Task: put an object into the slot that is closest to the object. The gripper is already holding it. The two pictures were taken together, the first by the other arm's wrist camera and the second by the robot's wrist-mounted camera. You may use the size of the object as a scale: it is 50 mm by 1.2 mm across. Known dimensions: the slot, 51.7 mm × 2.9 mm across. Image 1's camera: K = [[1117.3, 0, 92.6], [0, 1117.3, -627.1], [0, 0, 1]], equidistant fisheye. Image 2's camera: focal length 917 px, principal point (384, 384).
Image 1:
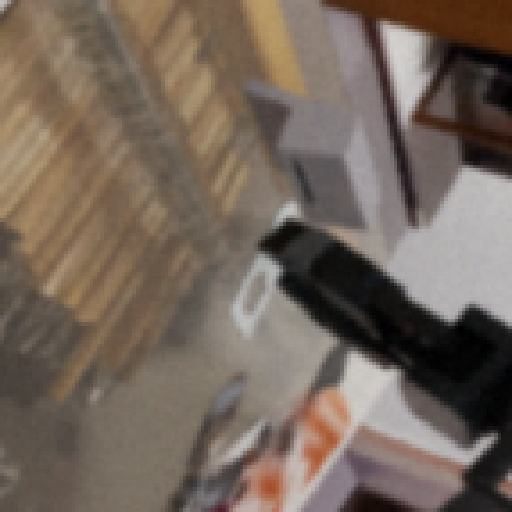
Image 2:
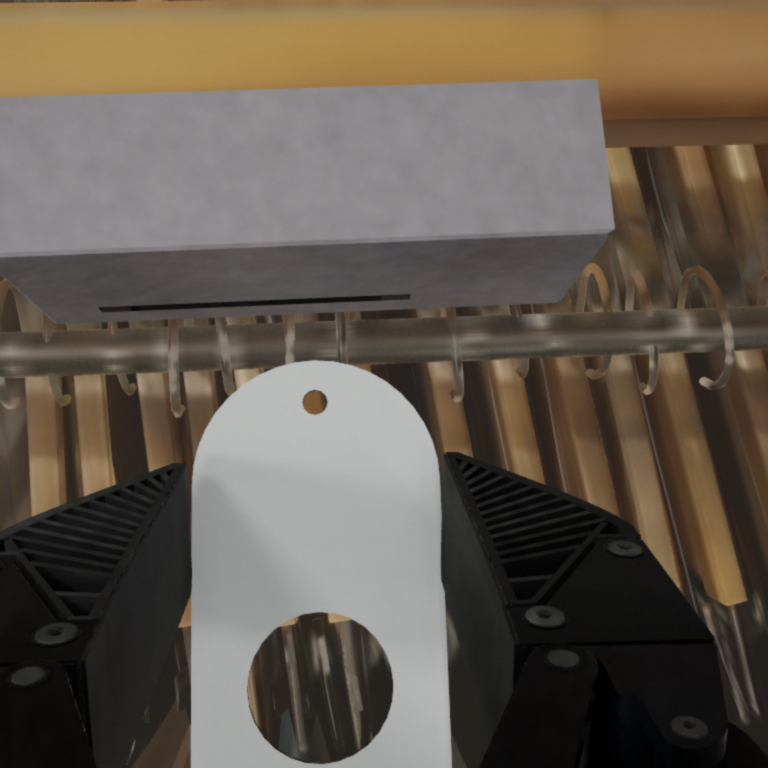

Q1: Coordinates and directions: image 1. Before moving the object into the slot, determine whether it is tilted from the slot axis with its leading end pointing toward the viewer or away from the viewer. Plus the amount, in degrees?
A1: 0°

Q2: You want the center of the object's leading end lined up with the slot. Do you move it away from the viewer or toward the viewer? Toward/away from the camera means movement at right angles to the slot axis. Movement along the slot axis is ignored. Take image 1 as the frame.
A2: Toward

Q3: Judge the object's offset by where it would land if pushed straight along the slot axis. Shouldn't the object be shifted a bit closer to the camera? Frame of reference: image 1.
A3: Yes

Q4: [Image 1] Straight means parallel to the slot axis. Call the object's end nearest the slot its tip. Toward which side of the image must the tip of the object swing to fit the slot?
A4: Left
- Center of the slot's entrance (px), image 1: (303, 182)
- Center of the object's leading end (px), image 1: (295, 205)
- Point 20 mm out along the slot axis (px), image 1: (292, 209)
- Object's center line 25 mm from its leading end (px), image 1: (280, 239)
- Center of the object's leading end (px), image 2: (314, 360)
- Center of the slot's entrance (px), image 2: (256, 303)
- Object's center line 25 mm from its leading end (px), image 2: (316, 482)
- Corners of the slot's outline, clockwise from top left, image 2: (127, 306), (382, 295), (381, 300), (131, 310)
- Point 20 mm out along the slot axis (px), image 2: (259, 398)
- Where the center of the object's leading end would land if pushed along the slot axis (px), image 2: (311, 305)
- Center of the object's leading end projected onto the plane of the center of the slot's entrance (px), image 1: (302, 189)

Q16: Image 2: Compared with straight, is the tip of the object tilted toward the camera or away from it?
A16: The tip is tilted 3° toward the camera.

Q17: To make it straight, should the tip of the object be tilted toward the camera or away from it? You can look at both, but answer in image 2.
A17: The tip should be tilted 3° away from the camera.
